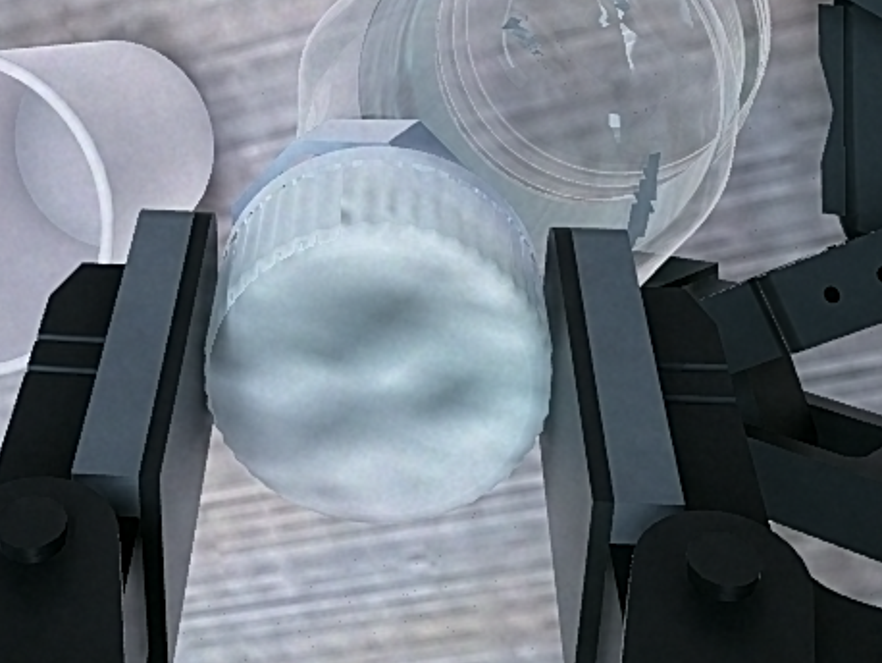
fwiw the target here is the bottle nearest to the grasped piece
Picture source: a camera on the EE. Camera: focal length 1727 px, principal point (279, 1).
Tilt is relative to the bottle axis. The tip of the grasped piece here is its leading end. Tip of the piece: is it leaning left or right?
Left.

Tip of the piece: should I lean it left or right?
Right.

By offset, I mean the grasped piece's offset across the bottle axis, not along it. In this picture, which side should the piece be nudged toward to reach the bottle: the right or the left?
It should be nudged toward the left.

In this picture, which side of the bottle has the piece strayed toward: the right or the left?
It has strayed toward the right.

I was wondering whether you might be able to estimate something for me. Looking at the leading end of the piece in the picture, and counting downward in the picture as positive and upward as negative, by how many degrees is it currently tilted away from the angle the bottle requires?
-15°
